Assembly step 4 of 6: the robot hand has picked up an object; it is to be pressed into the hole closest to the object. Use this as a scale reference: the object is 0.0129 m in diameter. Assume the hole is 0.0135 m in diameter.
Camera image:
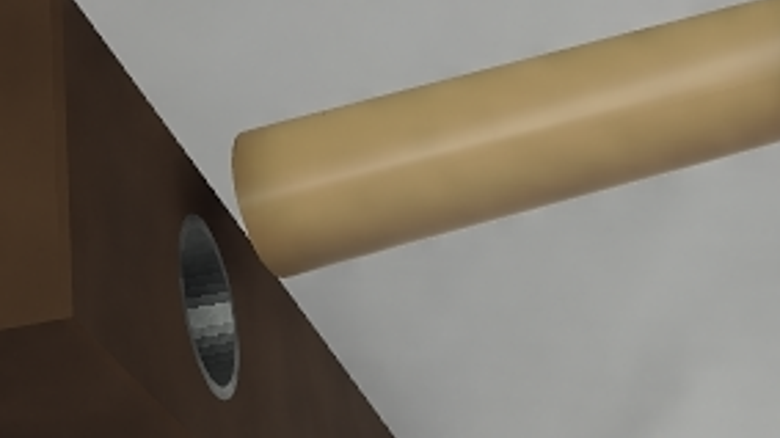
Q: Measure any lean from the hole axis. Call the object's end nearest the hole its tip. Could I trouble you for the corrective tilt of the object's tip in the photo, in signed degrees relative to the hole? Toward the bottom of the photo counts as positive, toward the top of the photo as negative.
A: -5°
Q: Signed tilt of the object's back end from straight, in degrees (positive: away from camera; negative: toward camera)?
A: -6°
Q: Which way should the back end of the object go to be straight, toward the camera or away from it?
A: Away from the camera, by 6°.
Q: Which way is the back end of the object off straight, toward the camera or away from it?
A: Toward the camera, by 6°.
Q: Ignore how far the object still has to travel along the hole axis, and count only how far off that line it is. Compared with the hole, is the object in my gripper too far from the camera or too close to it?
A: It's too far from the camera.
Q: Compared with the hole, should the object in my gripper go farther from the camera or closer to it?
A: It should go closer to the camera.
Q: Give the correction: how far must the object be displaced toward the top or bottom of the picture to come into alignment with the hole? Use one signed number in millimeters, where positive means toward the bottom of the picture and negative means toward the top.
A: +8 mm
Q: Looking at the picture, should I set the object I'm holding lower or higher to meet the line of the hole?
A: lower
